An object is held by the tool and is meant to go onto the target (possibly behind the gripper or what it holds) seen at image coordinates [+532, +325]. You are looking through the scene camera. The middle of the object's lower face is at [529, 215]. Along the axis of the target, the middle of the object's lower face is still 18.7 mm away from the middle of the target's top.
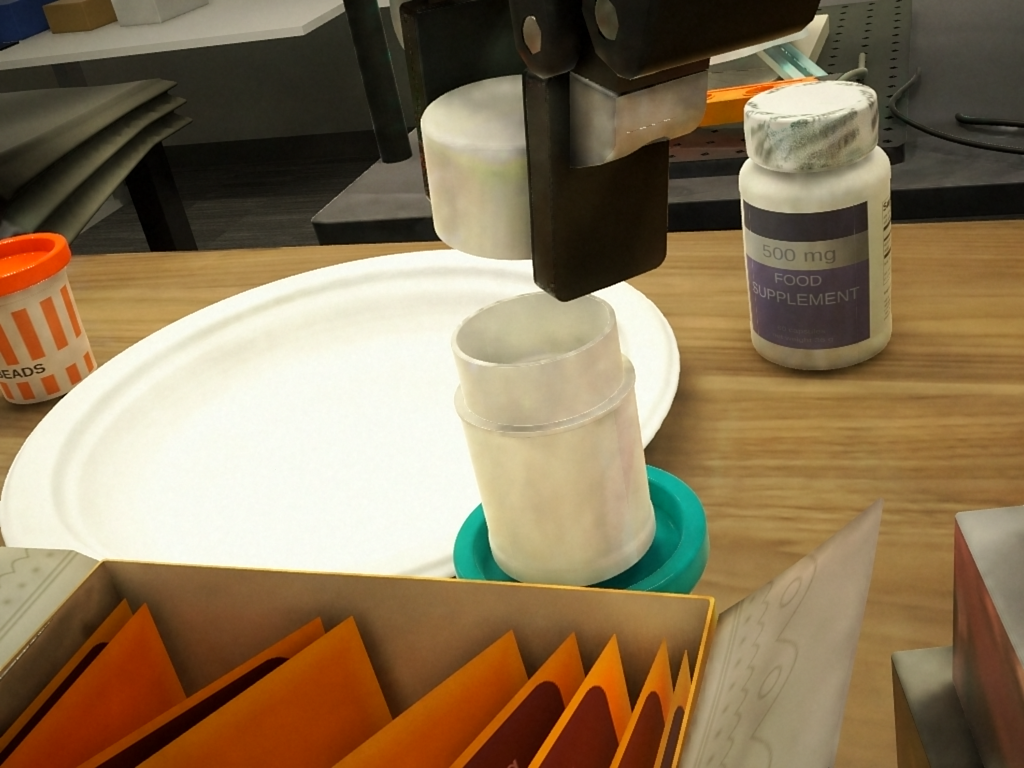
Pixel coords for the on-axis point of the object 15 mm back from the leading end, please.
[521, 133]
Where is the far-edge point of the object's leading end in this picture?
[522, 176]
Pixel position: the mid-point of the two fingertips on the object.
[541, 238]
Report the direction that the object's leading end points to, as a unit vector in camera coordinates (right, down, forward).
[0.09, 0.82, 0.57]
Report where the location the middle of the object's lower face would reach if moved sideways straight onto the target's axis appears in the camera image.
[513, 227]
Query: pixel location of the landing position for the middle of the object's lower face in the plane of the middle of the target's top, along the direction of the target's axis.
[546, 312]
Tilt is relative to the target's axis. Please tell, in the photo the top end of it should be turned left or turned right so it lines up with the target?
left
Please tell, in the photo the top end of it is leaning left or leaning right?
right
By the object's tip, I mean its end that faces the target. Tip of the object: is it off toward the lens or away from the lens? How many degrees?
Away from the lens, 5.6°
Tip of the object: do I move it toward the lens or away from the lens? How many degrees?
Toward the lens, 5.6°
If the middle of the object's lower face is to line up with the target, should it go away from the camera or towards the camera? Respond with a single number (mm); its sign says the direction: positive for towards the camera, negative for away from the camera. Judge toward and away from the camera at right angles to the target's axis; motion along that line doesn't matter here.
4
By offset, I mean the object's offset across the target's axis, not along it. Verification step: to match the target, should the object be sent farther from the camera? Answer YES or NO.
NO
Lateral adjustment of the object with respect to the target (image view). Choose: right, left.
Left
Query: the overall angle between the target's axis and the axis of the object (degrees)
7.3
